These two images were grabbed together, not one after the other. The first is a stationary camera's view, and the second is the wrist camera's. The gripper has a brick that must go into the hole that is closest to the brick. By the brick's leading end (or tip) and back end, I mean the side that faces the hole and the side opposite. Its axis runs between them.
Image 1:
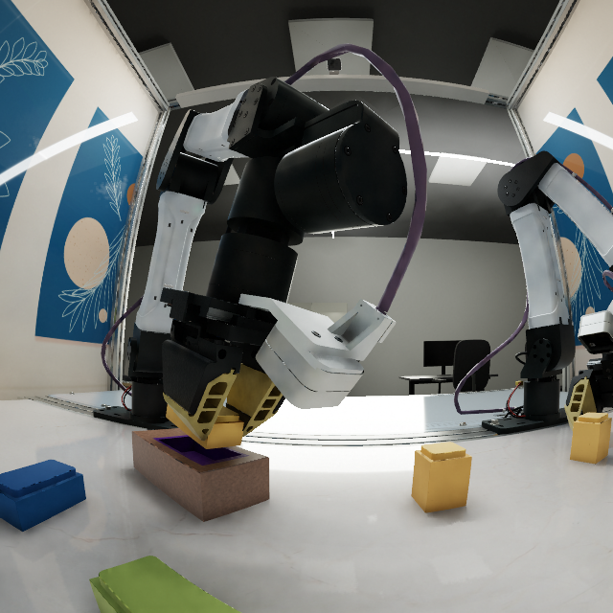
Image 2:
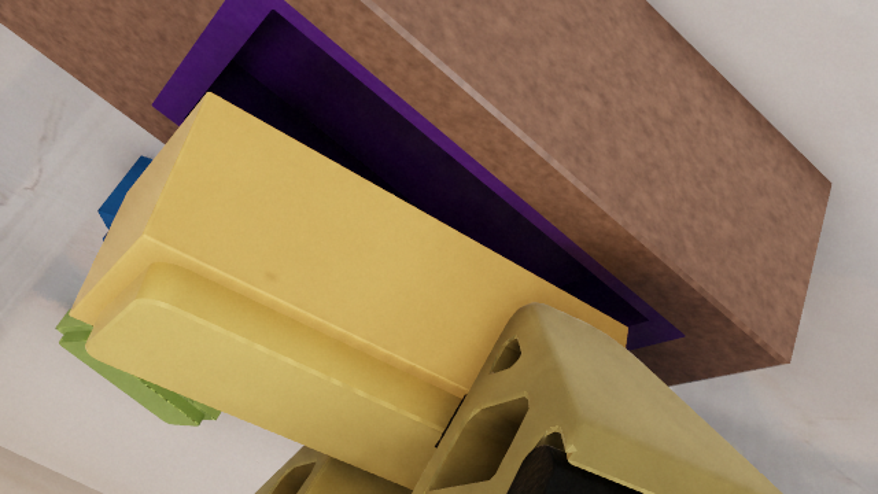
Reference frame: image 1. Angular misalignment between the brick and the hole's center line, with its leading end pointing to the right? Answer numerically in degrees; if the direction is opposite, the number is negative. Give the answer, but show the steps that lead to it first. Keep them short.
Leading end at (200, 431)
10 mm back along its center line: (202, 419)
If it were straight, that would be at (200, 418)
The difference has a component of 1.8 px to the right
At about 1.26 px/mm, that's 1.8 / 1.26 = 1.4 mm
Its back end leans asin(1.4 / 10) = 8° that way, so its leading end points to the left
Answer: -8
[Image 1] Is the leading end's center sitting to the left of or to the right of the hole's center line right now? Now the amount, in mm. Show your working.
Leading end at (200, 431), hole at (196, 447)
Gap along the axis ≈ 12.2 mm
Pushed straight in, it lands at (201, 445)
Its miss has a component of 4.2 px to the right
Scale that way ≈ 1.26 px/mm
Offset = 4.2 / 1.26 = 3.3 mm
Answer: 3.3 mm right
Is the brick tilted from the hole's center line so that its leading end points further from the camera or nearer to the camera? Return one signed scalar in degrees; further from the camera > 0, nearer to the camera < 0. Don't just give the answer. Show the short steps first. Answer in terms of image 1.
If it were straight, the brick would be seen about 77° from end-on
It's seen about 70° from end-on
Its back end leans 77 - 70 = 7° nearer to the camera, so its leading end points further from the camera
Answer: 7
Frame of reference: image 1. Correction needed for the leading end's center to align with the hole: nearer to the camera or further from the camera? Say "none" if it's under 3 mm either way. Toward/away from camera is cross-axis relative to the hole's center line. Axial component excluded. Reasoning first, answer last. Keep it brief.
Image 1: leading end at (200, 431), hole at (196, 447)
Image 2: leading end at (378, 259), hole at (409, 216)
Let g be the gap along the axis, d the offset away from image 1's camera, and s the offset to the right in image 1
s ≈ 3.3 mm
In image 1 it looks 13.2 mm out along the axis: 0.96 g + 0.28 d = 13.2
In image 2 it looks 7.2 mm out along the axis: 0.85 g - 0.4 d - 0.34 s = 7.2
Solving: g = 12.2 mm, d = 5.2 mm
Answer: Nearer
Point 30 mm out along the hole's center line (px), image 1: (196, 410)
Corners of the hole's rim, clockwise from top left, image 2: (272, 8), (649, 320), (503, 361), (183, 119)
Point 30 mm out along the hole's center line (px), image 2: (317, 385)
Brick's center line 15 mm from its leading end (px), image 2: (349, 358)
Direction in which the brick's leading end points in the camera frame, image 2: [0.22, -0.84, 0.49]
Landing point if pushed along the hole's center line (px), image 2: (414, 194)
